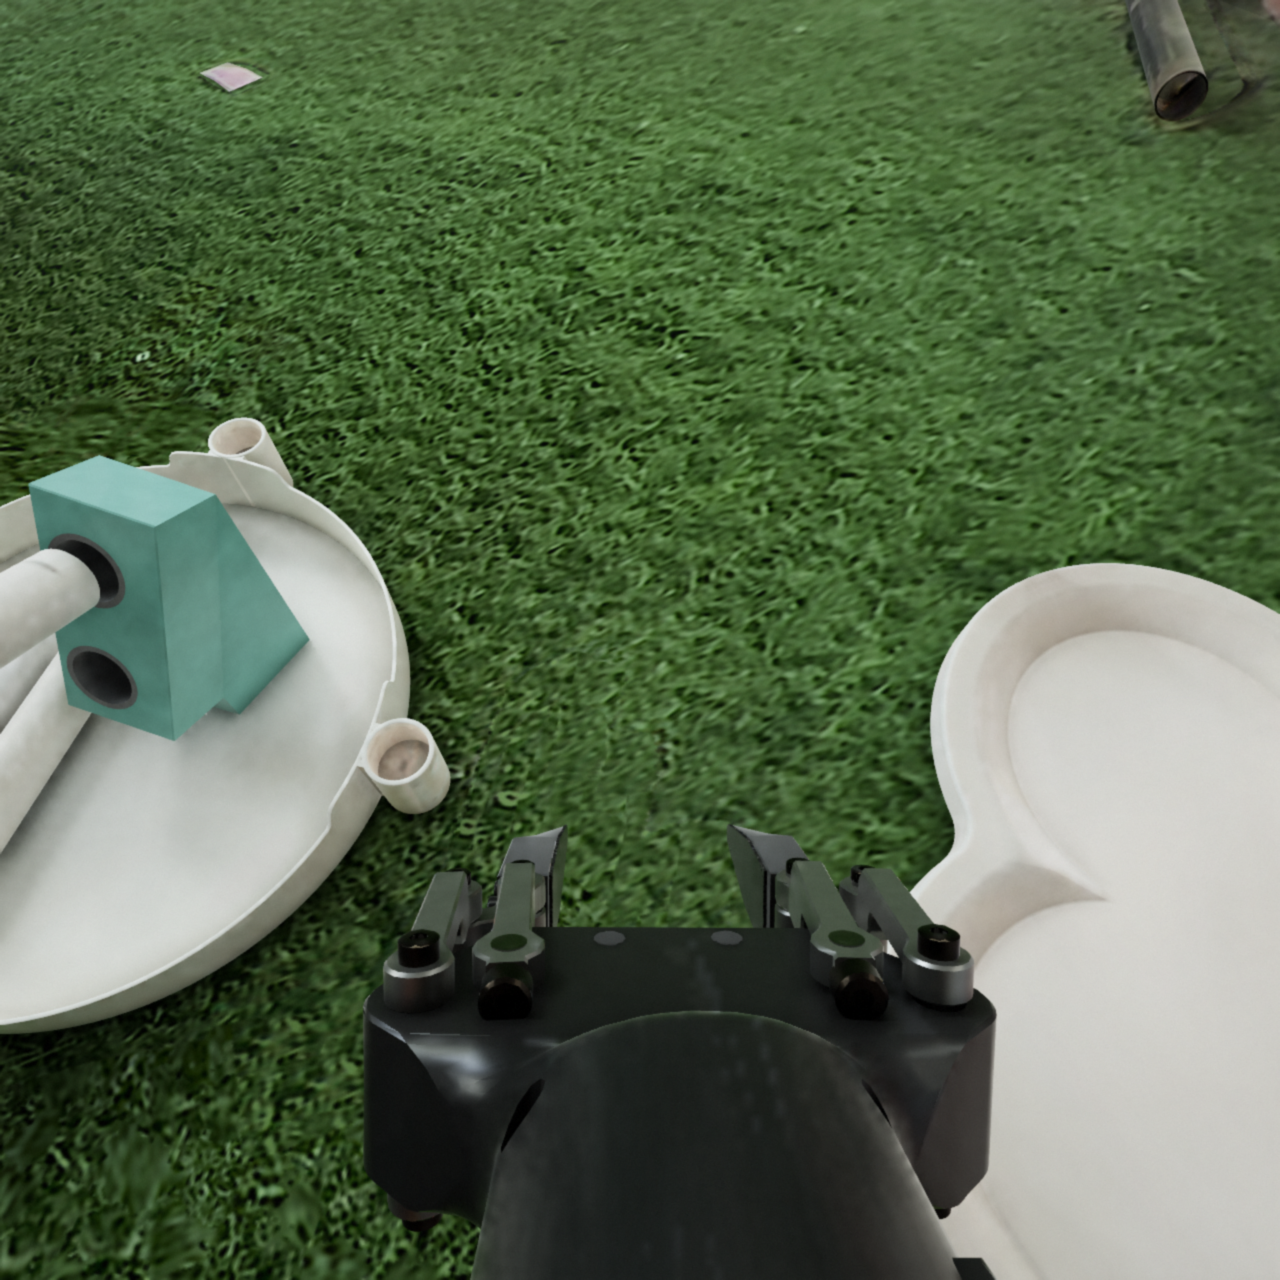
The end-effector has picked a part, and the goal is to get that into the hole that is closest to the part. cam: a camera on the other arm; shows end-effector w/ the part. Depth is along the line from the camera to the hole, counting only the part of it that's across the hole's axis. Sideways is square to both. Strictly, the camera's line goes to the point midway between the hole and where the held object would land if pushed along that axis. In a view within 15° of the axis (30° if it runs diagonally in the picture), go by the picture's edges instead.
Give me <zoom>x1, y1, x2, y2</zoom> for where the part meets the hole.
<zoom>0, 480, 180, 660</zoom>
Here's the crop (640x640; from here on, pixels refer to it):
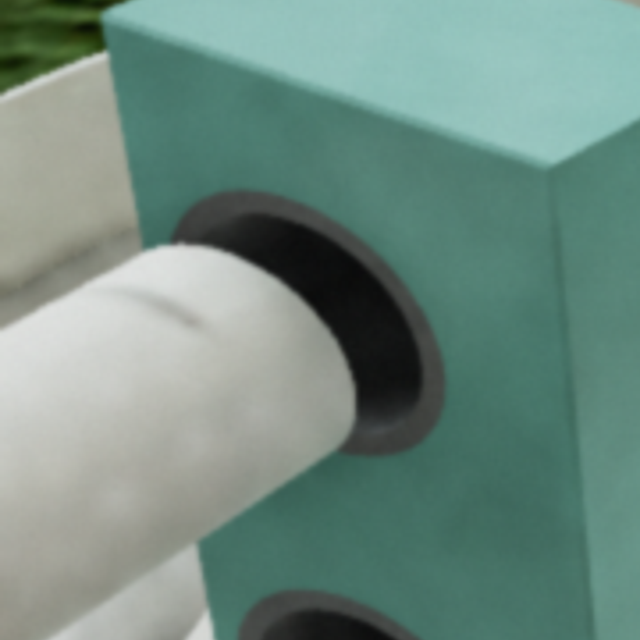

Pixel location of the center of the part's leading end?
(238, 354)

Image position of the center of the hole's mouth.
(307, 326)

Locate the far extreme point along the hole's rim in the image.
(234, 367)

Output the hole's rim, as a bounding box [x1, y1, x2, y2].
[192, 214, 422, 435]

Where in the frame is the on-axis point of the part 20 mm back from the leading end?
(107, 433)

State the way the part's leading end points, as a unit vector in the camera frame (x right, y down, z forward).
[0.13, -0.52, 0.84]

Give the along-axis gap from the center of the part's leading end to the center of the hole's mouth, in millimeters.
8.2 mm

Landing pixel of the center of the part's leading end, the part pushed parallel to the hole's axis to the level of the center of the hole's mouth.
(292, 325)

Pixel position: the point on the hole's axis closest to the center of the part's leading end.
(254, 356)

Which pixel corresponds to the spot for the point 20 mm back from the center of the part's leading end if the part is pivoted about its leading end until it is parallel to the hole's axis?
(98, 431)

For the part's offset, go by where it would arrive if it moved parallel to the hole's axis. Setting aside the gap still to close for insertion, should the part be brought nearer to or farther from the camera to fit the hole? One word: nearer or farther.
nearer

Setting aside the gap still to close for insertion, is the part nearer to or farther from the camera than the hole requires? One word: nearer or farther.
farther

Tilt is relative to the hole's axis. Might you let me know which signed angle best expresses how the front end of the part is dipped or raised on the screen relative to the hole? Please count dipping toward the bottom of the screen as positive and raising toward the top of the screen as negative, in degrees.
-1.9°

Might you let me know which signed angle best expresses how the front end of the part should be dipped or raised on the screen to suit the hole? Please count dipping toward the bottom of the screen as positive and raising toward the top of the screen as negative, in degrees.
+1.9°
